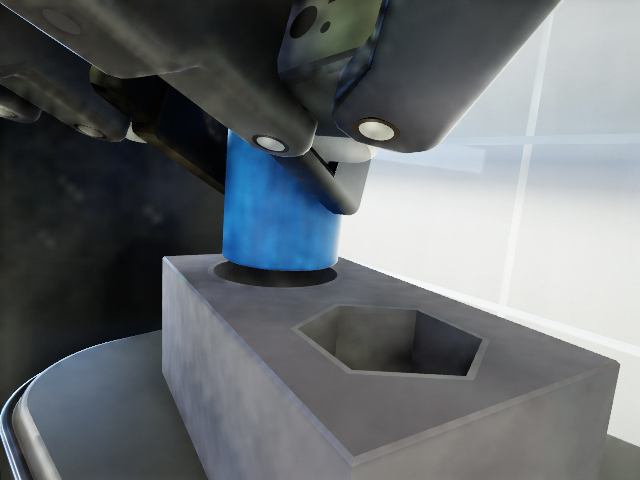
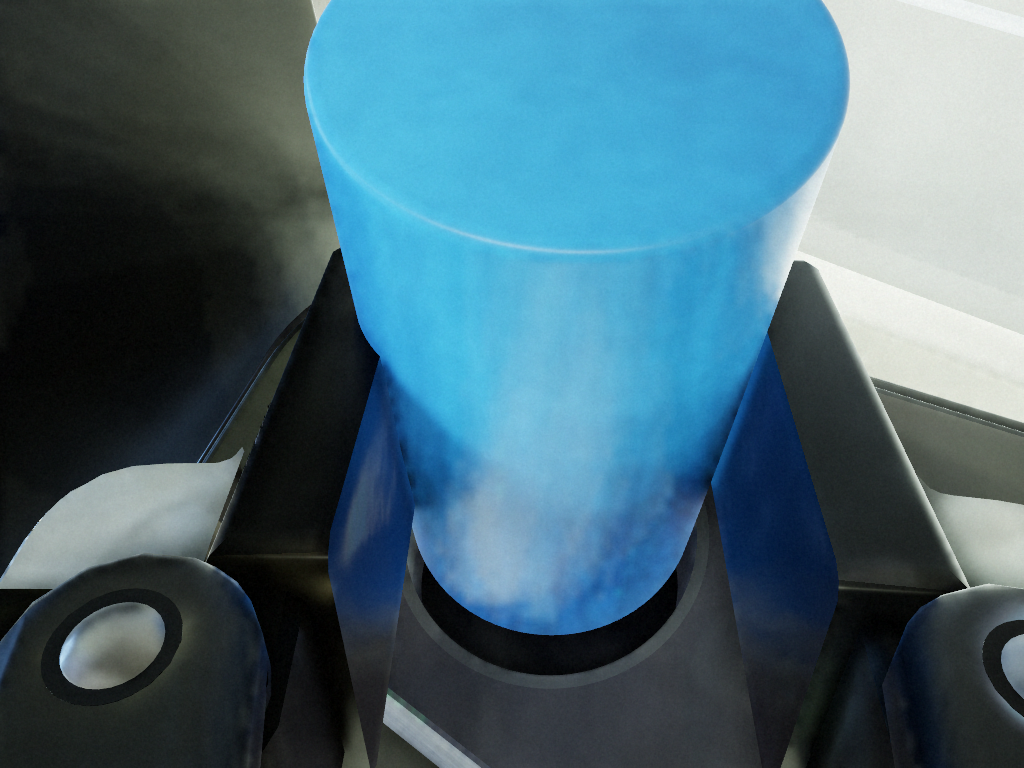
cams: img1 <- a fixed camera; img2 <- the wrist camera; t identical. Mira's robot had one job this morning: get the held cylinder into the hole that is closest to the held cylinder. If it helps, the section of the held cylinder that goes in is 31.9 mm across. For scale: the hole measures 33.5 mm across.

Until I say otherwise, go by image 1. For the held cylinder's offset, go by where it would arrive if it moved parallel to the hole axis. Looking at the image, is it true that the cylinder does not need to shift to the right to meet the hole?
Yes

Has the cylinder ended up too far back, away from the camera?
Yes
